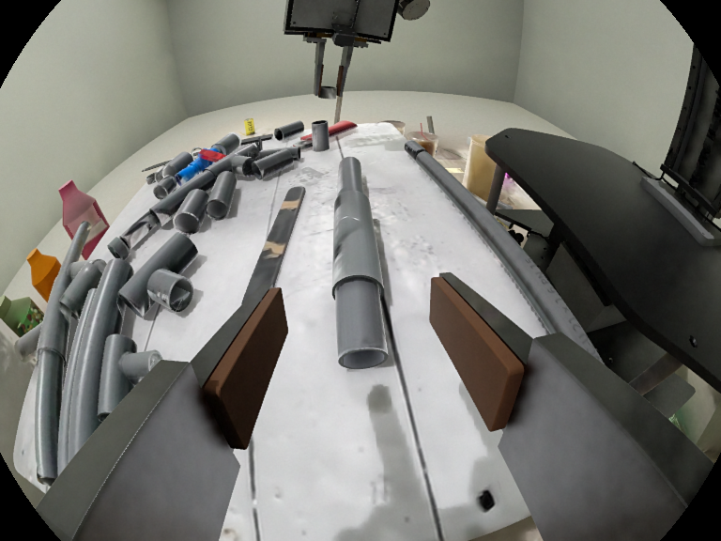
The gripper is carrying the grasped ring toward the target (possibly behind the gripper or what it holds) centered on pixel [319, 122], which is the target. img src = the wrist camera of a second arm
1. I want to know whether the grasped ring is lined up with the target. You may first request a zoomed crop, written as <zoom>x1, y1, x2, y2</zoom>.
<zoom>270, 50, 370, 150</zoom>
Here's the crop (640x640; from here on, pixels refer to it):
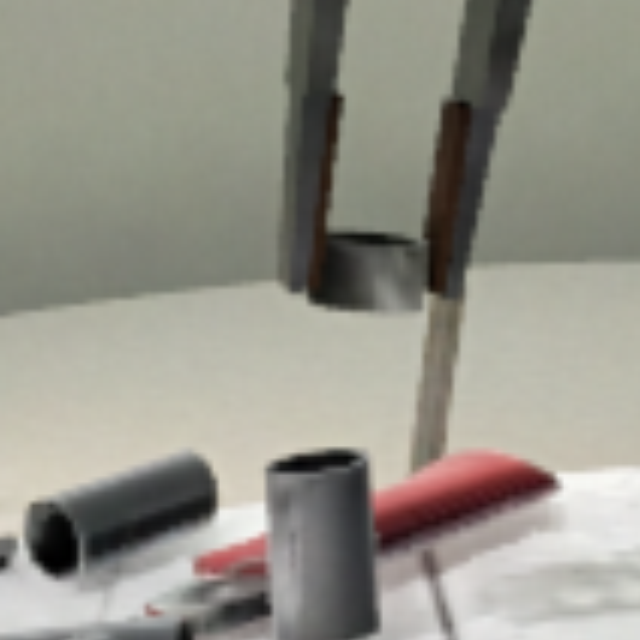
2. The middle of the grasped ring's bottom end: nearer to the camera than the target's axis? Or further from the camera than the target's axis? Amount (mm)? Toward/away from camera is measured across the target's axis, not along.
Unclear from this view: somewhere between 9 mm nearer and 17 mm further. I'd look again from closer, or from another side.
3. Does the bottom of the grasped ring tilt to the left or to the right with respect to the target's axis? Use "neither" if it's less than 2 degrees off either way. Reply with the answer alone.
Left
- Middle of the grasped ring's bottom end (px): (364, 307)
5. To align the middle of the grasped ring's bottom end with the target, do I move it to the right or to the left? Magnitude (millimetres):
14 mm left
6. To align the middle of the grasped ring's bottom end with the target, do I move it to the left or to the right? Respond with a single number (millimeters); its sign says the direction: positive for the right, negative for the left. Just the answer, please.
-14
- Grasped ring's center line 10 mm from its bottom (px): (369, 266)
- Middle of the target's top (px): (317, 461)
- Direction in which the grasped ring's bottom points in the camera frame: [-0.14, 0.75, 0.65]
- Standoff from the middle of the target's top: 37 mm
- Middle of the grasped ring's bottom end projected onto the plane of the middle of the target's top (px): (376, 453)
